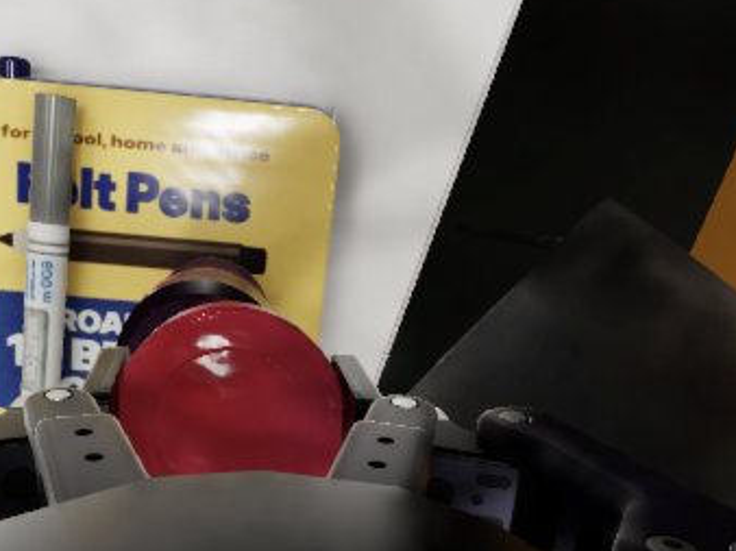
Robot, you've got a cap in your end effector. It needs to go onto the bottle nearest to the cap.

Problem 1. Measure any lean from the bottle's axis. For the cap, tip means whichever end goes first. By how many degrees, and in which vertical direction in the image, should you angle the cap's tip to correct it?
5° up
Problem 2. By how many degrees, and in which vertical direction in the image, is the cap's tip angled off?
5° down
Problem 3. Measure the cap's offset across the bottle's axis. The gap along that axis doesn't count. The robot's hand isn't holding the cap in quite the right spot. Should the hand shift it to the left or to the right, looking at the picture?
It should shift it to the left.
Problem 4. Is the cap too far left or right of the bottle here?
right
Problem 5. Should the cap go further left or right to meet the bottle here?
left
